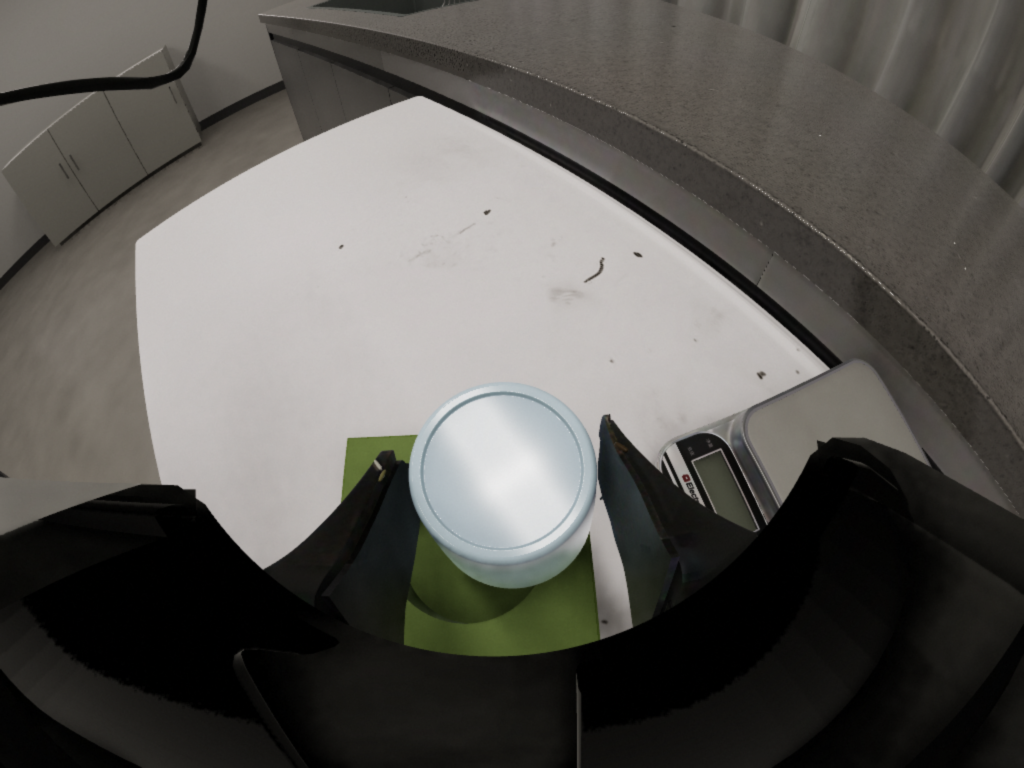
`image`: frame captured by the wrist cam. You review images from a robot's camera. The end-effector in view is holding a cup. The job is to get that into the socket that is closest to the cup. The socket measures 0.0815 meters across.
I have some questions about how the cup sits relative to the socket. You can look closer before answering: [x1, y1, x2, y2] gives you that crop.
[290, 290, 690, 690]
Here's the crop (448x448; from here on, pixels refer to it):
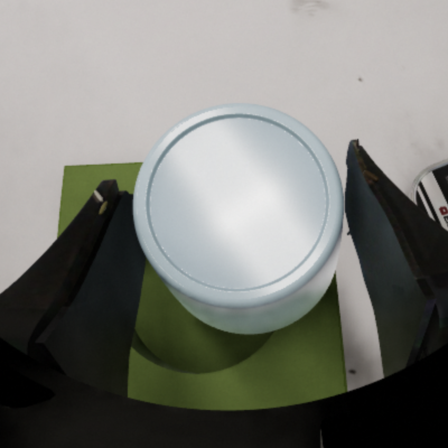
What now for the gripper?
Tilt the cup's tail end 7° toward the top of the picture, pivoting on its leading end. Shift the cup 23.6 mm to the left and 13.7 mm toward the bottom of the picture. Then guide it straight in.
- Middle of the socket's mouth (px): x=195, y=280
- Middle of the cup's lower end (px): x=248, y=243
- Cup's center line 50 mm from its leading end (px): x=242, y=221
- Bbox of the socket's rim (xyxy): [106, 193, 288, 373]
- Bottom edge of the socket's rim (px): x=192, y=373
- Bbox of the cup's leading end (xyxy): [159, 156, 338, 334]
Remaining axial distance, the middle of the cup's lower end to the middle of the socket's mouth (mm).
Can't tell exactly when looking along the axis: roughly 0 to 18 mm. A look from the side would help.
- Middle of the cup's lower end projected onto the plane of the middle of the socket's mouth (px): x=249, y=250
